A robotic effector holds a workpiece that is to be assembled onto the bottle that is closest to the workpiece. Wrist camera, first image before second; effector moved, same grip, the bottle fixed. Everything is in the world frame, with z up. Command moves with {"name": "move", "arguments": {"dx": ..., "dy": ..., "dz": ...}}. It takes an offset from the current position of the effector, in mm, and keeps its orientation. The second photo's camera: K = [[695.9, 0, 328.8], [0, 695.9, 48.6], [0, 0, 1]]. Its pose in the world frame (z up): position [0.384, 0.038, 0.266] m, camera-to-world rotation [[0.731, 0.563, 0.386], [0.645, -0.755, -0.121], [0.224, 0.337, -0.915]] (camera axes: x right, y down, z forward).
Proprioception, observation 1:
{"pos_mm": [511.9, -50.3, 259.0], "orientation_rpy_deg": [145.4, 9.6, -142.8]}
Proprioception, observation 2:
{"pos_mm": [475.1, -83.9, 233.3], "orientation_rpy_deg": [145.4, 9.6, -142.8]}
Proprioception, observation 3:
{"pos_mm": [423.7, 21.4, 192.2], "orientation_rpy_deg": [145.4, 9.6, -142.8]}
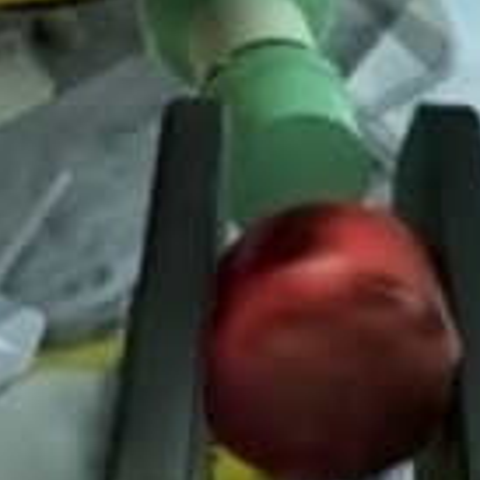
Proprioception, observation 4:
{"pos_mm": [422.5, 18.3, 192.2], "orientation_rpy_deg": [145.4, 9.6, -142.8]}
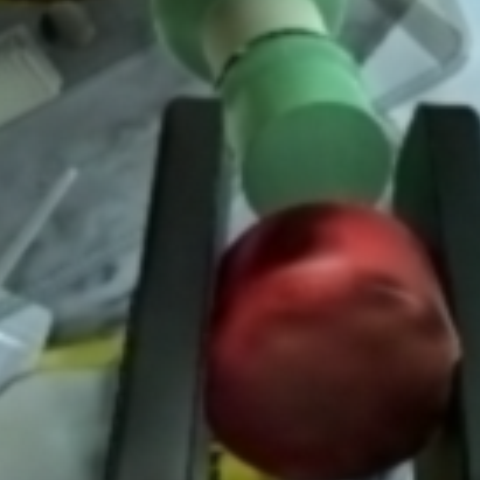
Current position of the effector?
[422.5, 18.3, 192.2]
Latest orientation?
[145.4, 9.6, -142.8]
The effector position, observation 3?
[423.7, 21.4, 192.2]
